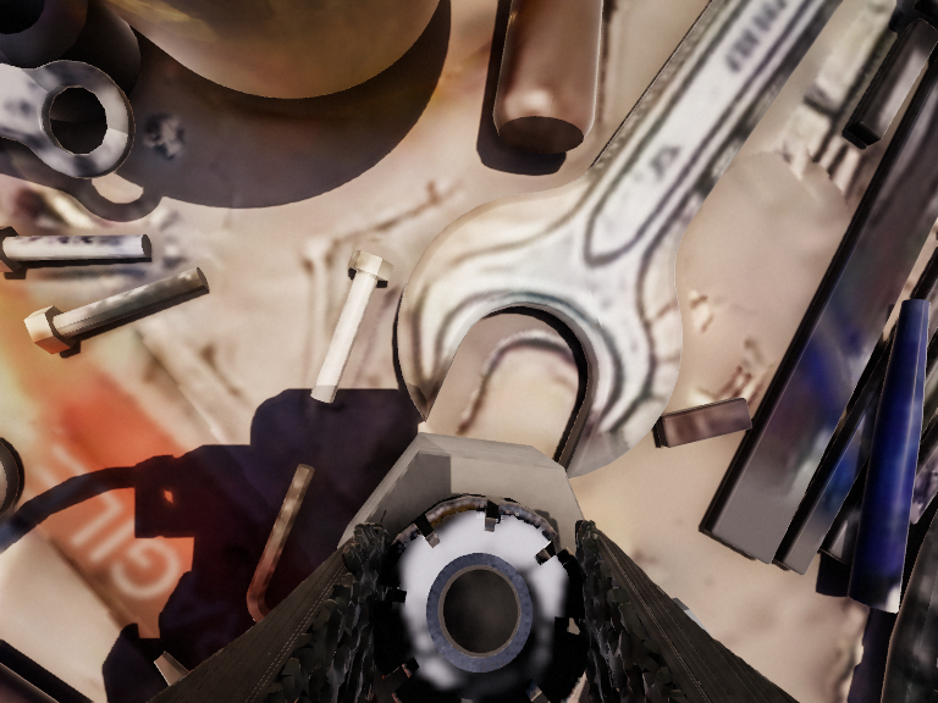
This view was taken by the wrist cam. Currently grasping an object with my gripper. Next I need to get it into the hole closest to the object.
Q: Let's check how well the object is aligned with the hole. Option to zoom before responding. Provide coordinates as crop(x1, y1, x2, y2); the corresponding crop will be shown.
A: crop(270, 343, 630, 703)
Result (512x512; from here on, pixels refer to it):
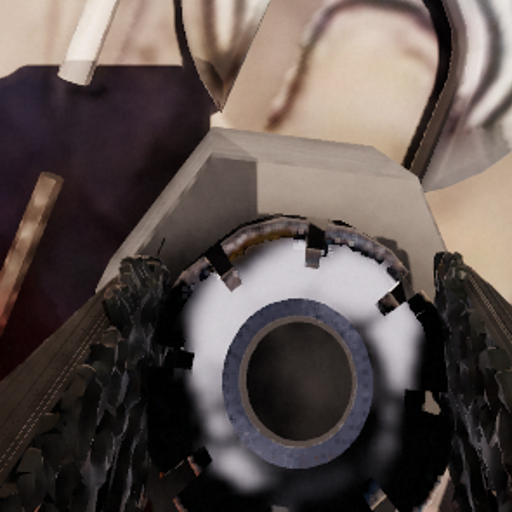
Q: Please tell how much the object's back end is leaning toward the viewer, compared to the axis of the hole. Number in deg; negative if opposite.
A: +26
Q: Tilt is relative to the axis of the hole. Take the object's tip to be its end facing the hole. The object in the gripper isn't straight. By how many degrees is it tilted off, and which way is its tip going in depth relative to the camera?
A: 26°, tip away from the camera
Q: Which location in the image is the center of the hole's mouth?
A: (292, 349)
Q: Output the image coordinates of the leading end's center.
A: (299, 379)
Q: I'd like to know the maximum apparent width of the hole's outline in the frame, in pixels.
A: 280 px
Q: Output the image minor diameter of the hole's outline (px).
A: 261 px
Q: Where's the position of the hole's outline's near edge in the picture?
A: (259, 217)
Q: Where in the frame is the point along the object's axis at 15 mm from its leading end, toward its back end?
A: (297, 379)
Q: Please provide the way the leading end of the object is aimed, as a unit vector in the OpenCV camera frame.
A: [0.04, 0.46, 0.89]
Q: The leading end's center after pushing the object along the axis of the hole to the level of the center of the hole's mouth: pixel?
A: (292, 350)
